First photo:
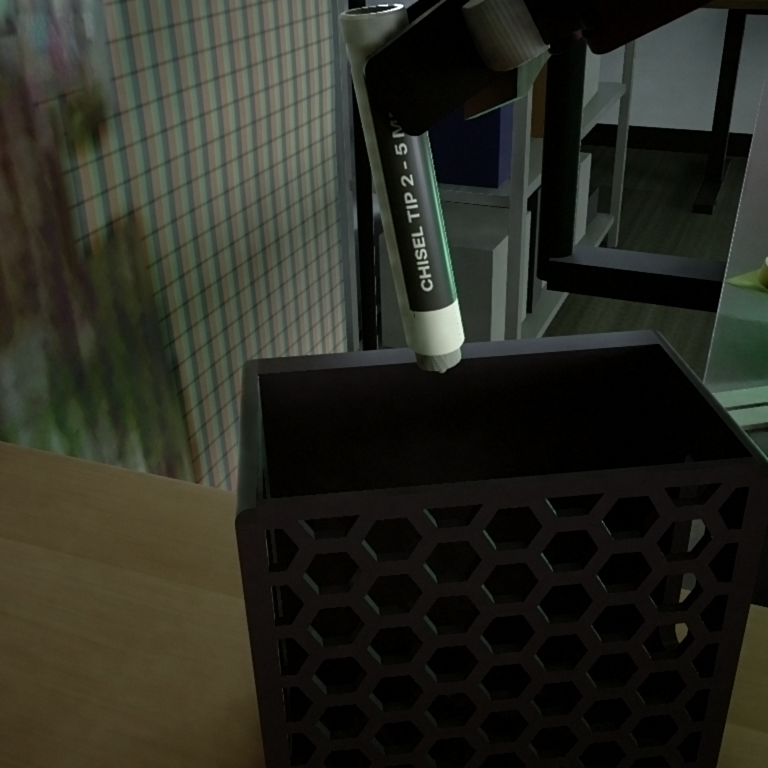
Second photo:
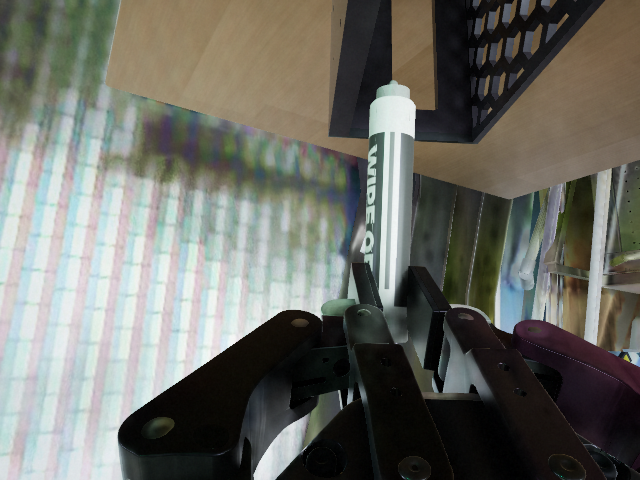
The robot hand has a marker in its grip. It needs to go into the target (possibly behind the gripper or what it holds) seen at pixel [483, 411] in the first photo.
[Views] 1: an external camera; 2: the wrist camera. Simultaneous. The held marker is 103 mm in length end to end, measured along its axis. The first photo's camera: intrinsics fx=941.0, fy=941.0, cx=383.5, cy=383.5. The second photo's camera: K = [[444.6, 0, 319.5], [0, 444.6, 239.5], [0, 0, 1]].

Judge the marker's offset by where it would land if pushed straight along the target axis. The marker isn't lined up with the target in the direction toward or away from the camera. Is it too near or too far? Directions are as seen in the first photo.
Too far
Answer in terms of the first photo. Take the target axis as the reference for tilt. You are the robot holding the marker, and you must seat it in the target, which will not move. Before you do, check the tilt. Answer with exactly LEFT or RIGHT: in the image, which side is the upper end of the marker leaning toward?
LEFT
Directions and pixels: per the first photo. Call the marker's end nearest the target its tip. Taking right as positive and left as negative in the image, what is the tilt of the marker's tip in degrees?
9°
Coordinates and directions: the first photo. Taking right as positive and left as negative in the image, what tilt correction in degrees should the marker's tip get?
-9°
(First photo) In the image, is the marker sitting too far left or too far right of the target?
Left
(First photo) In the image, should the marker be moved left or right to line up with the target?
Right
